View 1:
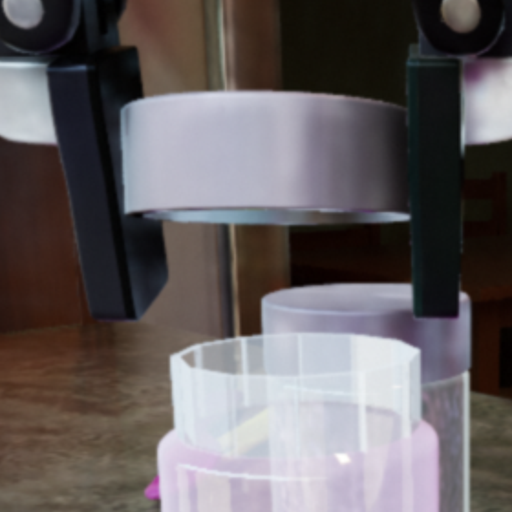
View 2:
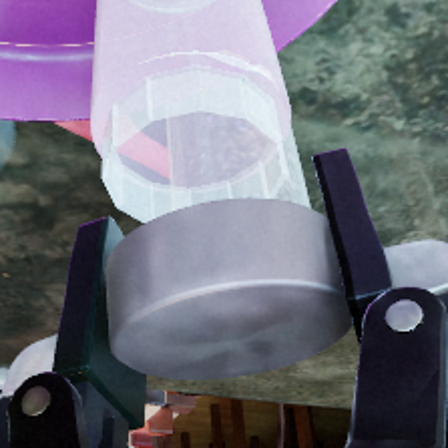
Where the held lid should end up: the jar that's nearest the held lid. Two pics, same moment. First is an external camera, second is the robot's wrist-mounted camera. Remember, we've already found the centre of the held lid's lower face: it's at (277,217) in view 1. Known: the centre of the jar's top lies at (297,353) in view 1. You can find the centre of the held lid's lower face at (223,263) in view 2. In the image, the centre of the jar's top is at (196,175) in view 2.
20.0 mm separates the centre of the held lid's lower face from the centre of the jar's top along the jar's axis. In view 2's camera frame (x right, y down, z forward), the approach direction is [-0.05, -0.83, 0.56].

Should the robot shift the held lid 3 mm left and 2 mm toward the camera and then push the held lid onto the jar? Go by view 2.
Not yet. Swing the held lid's back end 2 degrees left and 6 degrees toward the camera, pivoting on its leading end. Then make that move, and guide it straight on.

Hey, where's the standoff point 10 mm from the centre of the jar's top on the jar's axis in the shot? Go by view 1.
(294,287)

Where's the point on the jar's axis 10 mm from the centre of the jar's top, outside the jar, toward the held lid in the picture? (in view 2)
(200,215)

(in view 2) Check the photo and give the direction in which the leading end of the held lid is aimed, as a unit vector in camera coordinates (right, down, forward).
[-0.10, -0.88, 0.47]

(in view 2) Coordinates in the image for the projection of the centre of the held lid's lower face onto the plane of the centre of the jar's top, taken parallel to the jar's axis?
(213,180)

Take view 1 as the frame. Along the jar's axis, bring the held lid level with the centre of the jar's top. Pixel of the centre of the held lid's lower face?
(283,349)
